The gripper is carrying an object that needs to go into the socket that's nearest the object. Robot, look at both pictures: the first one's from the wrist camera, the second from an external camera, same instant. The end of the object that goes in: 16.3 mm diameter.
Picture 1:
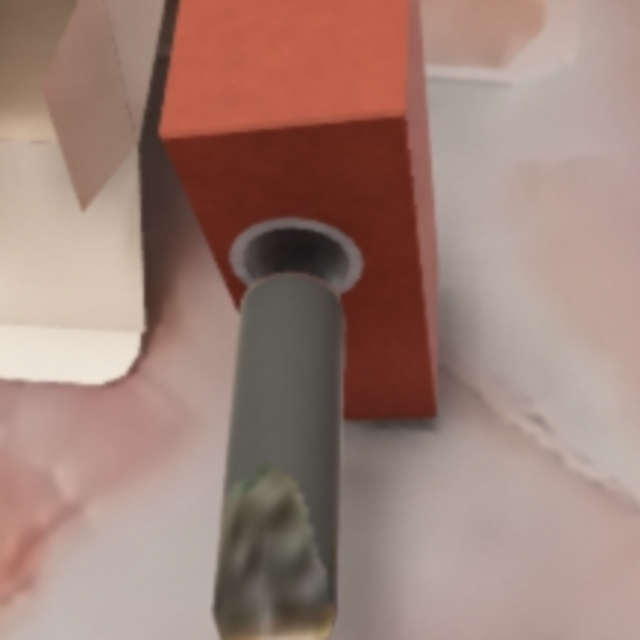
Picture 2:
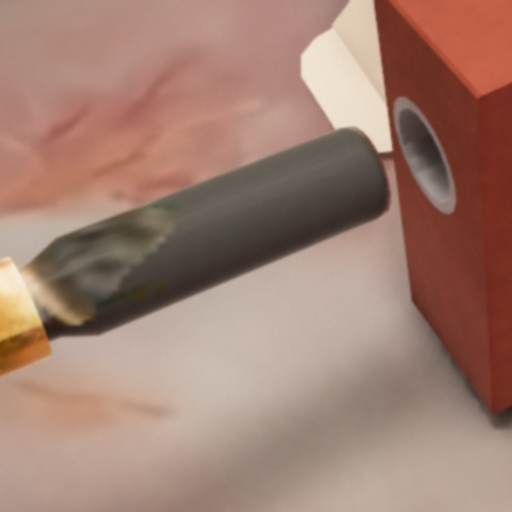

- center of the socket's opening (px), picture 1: (296, 263)
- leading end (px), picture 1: (292, 307)
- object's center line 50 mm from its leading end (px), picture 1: (274, 605)
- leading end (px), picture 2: (367, 170)
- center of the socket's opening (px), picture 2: (423, 155)
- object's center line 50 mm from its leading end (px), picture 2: (86, 282)
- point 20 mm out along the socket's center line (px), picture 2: (320, 202)
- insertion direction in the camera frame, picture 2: [0.88, -0.42, 0.21]
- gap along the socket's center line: 11 mm
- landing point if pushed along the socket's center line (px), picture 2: (424, 144)
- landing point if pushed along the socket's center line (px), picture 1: (297, 249)

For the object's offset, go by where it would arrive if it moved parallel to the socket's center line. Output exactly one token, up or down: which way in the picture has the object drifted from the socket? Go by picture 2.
up

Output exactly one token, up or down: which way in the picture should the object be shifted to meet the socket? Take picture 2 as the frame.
down

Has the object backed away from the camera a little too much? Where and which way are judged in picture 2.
No

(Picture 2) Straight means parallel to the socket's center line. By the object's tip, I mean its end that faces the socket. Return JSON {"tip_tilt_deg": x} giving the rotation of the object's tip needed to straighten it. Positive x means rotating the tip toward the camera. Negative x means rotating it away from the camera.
{"tip_tilt_deg": 7}

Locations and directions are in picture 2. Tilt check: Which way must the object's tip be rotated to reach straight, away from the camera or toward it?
The tip must be rotated 7° toward the camera.

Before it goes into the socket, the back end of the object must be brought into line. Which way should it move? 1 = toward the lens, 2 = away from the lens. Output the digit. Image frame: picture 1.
2

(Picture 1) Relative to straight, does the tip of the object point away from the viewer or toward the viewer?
away

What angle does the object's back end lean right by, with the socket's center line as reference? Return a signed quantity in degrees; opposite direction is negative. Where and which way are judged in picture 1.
1

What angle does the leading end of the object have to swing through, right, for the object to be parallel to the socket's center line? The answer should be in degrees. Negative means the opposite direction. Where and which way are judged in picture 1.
1

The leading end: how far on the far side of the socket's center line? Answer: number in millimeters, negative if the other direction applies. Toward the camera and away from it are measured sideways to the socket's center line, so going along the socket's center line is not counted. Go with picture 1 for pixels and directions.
-4

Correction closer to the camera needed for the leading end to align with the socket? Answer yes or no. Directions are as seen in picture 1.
no
